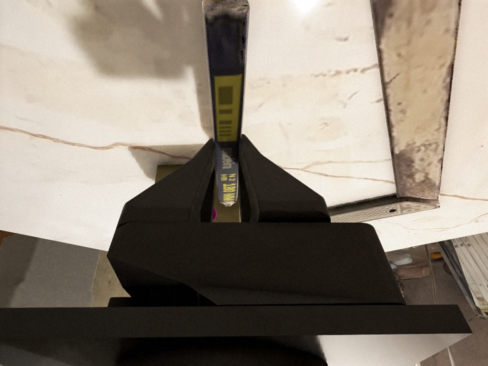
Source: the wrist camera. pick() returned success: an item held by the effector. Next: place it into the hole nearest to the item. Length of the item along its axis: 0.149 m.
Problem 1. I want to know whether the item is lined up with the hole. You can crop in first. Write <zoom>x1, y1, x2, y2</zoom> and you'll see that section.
<zoom>180, 130, 290, 240</zoom>
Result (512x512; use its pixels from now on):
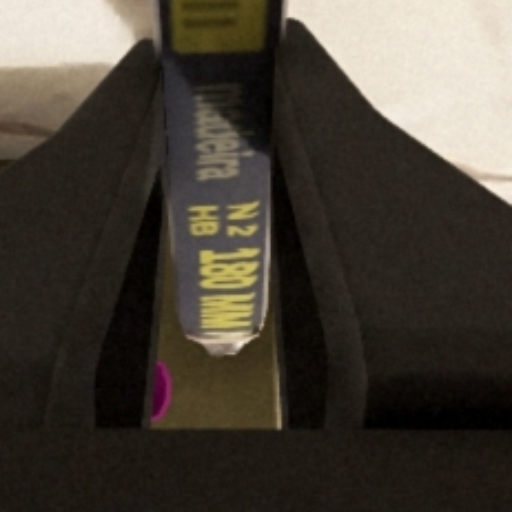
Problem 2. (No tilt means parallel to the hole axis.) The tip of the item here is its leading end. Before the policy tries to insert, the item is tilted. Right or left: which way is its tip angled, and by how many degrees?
Left, 4 degrees
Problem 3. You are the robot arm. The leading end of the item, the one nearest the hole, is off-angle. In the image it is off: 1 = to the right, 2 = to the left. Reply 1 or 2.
2
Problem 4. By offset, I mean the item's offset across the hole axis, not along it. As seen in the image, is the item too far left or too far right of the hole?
Too far right
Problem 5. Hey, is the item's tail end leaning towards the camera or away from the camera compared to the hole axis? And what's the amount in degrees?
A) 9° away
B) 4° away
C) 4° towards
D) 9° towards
C
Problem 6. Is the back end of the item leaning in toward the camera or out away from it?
toward
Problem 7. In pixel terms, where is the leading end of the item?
(223, 351)
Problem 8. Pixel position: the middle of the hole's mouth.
(116, 391)
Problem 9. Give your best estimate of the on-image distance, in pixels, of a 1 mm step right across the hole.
6.1
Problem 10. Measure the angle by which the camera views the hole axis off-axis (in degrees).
25
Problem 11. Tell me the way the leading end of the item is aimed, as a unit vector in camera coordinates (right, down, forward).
[-0.05, 0.45, 0.89]
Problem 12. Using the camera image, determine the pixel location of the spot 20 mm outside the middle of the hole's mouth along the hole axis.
(96, 339)
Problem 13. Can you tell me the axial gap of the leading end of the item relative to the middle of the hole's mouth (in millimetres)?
8
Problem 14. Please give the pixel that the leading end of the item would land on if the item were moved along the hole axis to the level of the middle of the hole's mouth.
(227, 372)
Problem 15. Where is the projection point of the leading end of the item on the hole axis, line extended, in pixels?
(108, 371)
